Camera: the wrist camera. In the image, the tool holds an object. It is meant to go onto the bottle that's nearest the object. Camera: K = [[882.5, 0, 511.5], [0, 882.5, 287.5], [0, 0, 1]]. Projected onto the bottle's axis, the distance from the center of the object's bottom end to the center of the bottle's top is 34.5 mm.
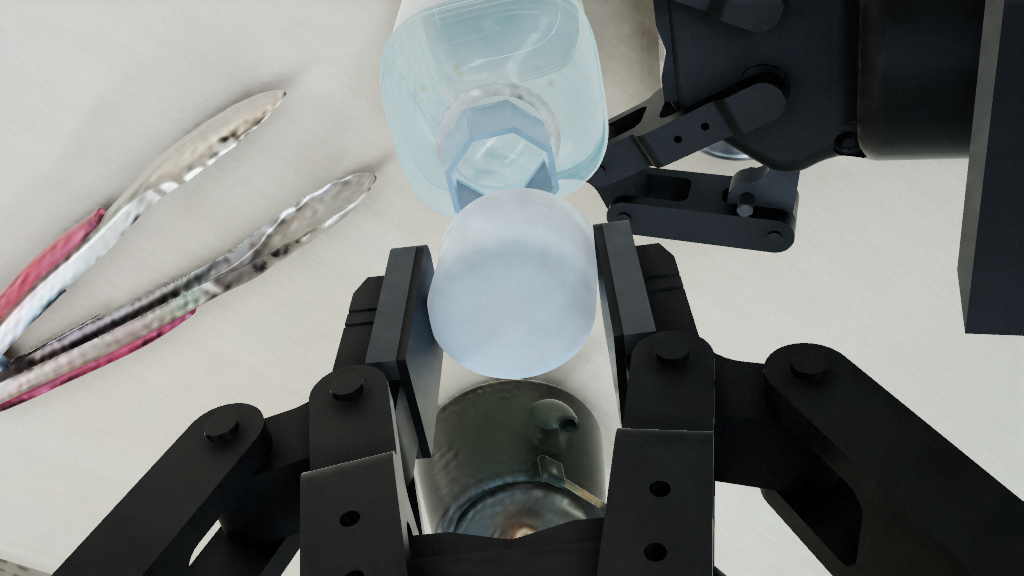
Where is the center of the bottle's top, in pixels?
(503, 181)
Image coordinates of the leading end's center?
(519, 258)
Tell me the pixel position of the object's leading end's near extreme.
(503, 188)
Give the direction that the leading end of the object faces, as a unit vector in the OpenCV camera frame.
[0.00, -0.54, 0.84]
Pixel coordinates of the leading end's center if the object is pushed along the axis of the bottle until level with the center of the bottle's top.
(502, 181)
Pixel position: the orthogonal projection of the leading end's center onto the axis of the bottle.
(520, 257)
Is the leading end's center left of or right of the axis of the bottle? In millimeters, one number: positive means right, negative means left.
0
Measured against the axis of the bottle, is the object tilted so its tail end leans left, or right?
Left
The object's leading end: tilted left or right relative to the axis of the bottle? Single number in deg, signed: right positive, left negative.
6
